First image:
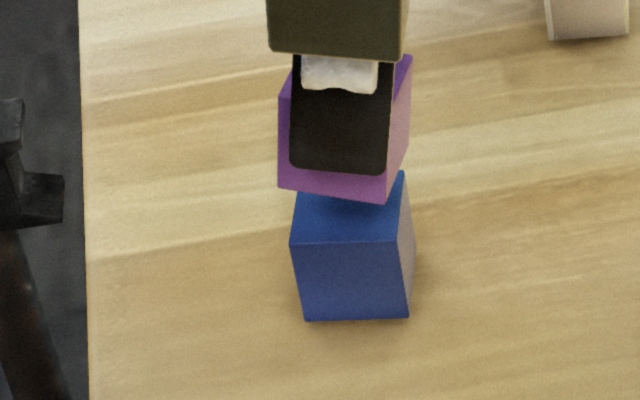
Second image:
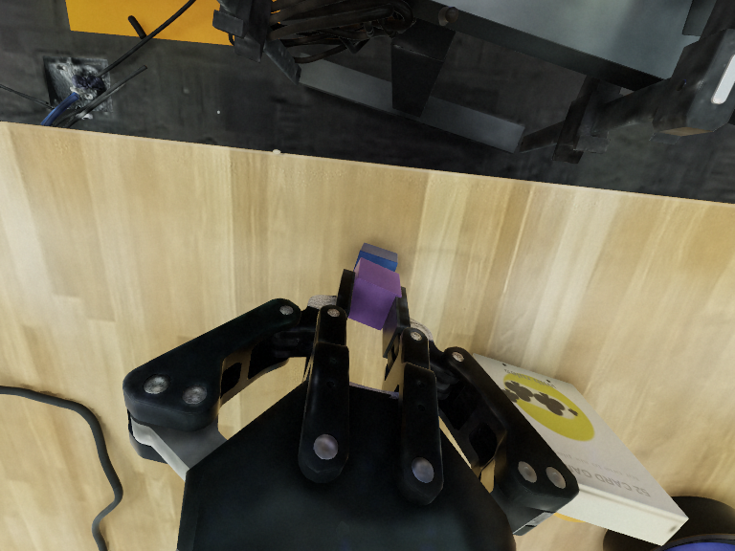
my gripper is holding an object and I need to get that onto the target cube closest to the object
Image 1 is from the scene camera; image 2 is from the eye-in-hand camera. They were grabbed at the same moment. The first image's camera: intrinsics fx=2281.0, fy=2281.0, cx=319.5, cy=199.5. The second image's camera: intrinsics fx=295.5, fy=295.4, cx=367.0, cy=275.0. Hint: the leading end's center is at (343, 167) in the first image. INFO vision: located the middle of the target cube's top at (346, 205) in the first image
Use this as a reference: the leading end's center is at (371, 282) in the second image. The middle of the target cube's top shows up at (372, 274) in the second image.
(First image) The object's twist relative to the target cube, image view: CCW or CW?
CW

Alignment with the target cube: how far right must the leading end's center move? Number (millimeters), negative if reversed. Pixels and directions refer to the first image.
-0.9

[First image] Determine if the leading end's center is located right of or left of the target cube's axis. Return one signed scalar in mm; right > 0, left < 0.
0.9

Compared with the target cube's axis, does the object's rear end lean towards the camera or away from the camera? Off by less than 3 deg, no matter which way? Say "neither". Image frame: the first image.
Away

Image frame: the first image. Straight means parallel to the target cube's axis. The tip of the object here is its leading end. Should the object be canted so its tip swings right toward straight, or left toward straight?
Right

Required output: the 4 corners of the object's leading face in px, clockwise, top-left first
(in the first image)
(304, 129), (409, 146), (384, 206), (276, 189)

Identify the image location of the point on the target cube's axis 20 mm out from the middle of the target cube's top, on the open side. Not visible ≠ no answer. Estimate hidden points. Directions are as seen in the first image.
(334, 140)

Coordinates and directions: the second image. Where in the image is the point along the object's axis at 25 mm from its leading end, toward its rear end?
(369, 305)

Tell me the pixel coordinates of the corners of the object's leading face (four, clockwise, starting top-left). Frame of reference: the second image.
(360, 256), (399, 273), (380, 305), (343, 290)

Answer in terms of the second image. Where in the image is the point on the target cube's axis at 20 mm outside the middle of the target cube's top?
(370, 285)

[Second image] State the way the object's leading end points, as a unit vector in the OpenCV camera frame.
[0.04, -0.48, 0.88]

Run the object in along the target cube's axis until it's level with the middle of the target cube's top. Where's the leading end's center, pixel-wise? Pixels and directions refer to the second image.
(372, 276)

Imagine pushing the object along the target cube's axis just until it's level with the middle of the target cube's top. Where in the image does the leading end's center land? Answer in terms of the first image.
(350, 204)
